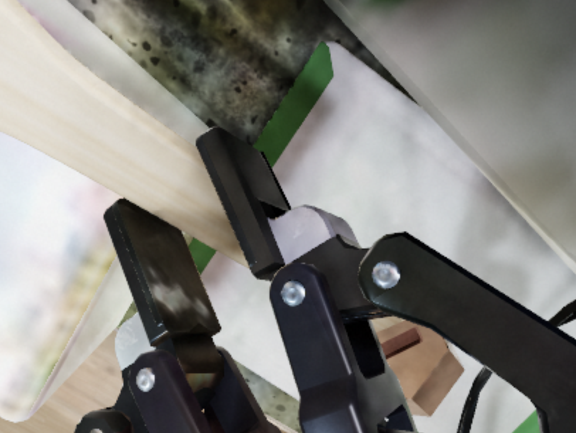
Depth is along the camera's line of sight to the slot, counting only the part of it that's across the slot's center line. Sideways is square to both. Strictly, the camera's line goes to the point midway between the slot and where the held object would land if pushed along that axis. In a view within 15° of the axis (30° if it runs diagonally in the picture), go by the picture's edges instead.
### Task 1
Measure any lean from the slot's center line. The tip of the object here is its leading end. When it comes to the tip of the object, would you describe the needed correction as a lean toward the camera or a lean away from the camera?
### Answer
Toward
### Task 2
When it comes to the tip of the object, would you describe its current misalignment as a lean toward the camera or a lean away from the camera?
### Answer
Away
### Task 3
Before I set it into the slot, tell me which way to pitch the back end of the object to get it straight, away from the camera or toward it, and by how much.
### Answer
Away from the camera by 12°
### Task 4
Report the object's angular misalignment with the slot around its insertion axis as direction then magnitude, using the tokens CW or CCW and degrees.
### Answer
CW 5
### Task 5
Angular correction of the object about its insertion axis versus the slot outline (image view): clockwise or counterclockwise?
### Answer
counterclockwise
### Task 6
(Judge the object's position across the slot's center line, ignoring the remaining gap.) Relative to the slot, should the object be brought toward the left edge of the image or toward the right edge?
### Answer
It should be brought toward the left edge.
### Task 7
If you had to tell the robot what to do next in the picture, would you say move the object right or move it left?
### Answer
I'd say move it left.
